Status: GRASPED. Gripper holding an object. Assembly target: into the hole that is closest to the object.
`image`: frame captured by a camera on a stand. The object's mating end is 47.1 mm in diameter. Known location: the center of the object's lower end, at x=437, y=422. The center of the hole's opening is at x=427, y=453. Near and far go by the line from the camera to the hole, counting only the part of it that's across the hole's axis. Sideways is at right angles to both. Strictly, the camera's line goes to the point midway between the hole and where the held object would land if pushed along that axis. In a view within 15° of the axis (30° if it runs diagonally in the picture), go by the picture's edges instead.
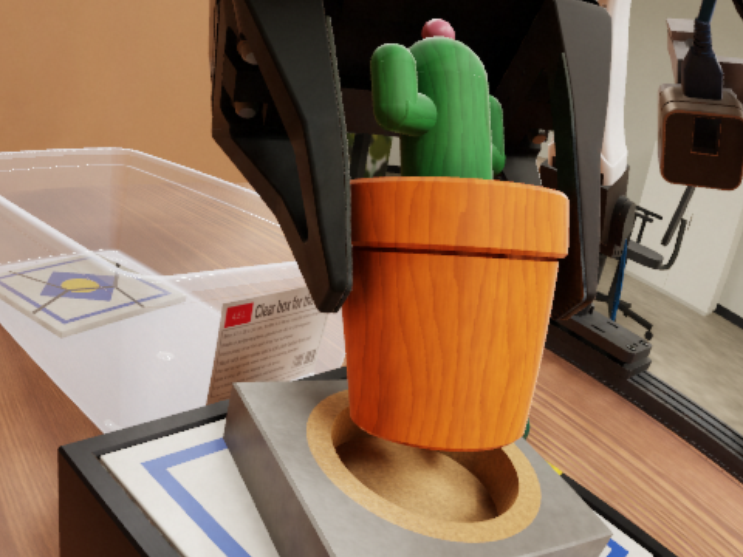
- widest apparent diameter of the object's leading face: 175 px
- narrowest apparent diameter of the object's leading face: 51 px
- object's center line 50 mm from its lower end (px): x=447, y=215
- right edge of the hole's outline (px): x=519, y=490
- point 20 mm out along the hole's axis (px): x=453, y=383
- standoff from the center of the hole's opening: 7.7 mm
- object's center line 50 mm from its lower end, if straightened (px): x=499, y=227
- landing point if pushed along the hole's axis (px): x=427, y=448
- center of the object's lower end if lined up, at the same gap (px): x=437, y=427
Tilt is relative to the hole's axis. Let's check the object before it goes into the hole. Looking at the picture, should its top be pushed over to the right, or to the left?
Right
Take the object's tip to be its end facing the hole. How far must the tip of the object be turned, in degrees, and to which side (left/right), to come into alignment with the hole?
15 degrees, left
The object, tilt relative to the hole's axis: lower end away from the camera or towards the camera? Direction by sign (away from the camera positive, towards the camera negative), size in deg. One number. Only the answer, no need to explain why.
-11
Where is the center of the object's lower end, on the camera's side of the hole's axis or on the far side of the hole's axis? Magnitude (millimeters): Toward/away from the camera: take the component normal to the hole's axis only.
far side, 2.2 mm
